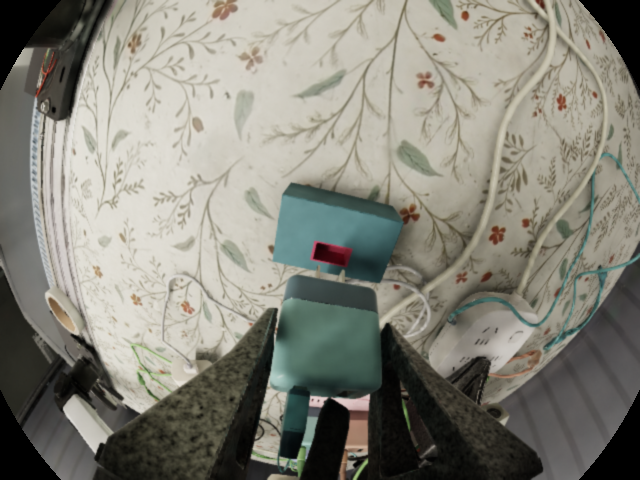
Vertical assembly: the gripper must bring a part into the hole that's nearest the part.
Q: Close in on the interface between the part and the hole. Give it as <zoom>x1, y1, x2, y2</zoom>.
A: <zoom>240, 230, 420, 410</zoom>
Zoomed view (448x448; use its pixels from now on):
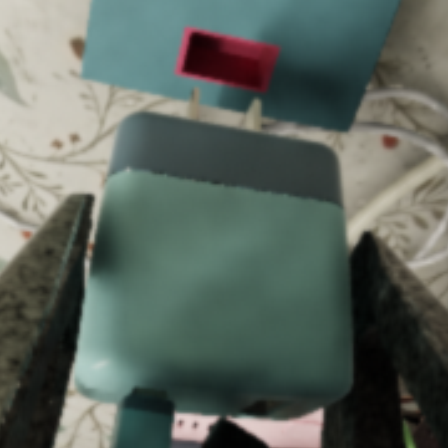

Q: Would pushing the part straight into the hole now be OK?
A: No. Swing the part's rear end 16° toward the camera, pivoting on its leading end. Then slide it straight in.

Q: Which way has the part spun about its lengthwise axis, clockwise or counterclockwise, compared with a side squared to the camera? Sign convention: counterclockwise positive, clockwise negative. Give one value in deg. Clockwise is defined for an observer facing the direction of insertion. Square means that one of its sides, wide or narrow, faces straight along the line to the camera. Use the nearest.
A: -13
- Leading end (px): (223, 99)
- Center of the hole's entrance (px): (226, 60)
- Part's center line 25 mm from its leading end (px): (218, 203)
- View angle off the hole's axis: 30°
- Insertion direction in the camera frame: [0.05, -0.44, 0.90]
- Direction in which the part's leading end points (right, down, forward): [0.06, -0.68, 0.73]
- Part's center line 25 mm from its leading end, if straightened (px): (221, 178)
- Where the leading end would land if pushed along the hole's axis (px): (224, 64)
